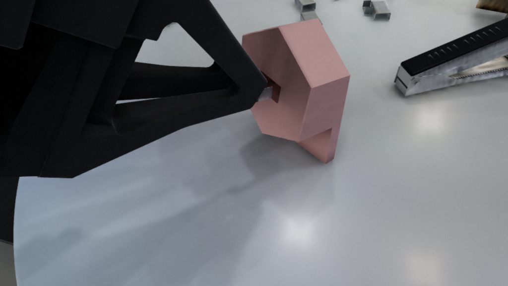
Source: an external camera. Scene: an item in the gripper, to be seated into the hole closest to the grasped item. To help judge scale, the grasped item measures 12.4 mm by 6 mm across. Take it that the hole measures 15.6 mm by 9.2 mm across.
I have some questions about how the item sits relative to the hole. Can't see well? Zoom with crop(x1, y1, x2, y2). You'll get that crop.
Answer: crop(210, 20, 310, 120)
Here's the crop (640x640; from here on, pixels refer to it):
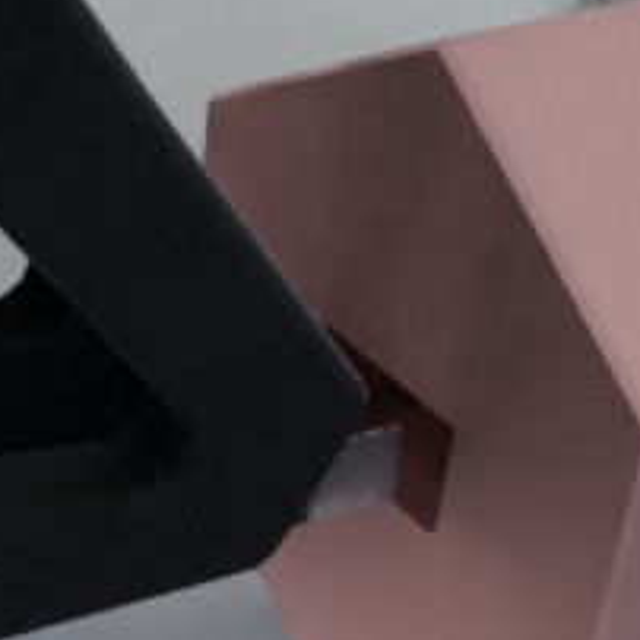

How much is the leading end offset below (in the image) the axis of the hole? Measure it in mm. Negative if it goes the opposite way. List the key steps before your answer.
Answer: Leading end at (347, 430), hole at (378, 428)
Gap along the axis ≈ 2.4 mm
Pushed straight in, it lands at (374, 422)
Its miss has a component of 7.2 px up in the image
Scale that way ≈ 14.14 px/mm
Offset = 7.2 / 14.14 = 0.5 mm
Answer: -0.5

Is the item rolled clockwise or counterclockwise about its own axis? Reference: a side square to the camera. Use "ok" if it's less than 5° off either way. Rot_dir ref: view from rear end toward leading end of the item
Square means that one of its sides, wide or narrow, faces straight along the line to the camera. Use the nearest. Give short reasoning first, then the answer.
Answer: Across its leading end, its midline runs from (344, 468) to (350, 391)
Square to the camera, that would run from (357, 471) to (338, 388)
So it's rolled about 31° clockwise
Answer: clockwise

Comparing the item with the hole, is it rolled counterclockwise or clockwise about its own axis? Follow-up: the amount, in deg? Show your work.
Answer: Across its leading end, its midline runs from (344, 468) to (350, 391)
Matched to the hole, that would run from (342, 465) to (353, 393)
So it's rolled about 7° counterclockwise
Answer: 7° counterclockwise

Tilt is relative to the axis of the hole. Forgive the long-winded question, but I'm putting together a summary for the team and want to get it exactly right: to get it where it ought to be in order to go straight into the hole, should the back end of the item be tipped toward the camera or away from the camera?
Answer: Toward
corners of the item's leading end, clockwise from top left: (304, 357), (400, 428), (392, 505), (299, 432)
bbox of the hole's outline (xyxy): [308, 320, 454, 538]
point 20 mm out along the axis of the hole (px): (139, 502)
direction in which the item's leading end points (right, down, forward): [0.85, -0.27, 0.45]
